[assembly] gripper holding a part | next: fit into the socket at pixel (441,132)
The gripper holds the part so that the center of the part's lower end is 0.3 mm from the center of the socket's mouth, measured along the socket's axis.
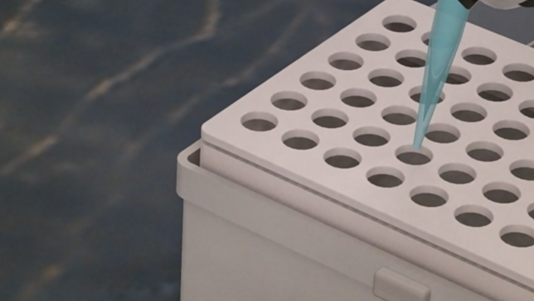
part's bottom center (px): (416, 146)
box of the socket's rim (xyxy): [423, 122, 460, 142]
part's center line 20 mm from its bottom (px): (434, 77)
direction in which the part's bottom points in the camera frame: [-0.15, 0.68, 0.72]
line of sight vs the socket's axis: 57 deg
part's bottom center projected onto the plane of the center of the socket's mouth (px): (416, 147)
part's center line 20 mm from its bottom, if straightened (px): (425, 63)
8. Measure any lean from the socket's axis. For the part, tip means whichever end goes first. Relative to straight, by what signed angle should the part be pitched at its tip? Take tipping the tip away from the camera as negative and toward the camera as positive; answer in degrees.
+12°
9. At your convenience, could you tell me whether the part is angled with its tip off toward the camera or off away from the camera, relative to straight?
Away
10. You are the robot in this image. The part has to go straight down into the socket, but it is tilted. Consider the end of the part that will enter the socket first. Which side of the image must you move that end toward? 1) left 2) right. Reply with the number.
2
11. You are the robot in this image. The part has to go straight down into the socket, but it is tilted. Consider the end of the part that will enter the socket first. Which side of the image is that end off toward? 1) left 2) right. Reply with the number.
1
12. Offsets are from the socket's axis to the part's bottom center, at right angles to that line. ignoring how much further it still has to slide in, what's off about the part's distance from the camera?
it's too close
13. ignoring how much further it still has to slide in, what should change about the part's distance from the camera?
make it farther
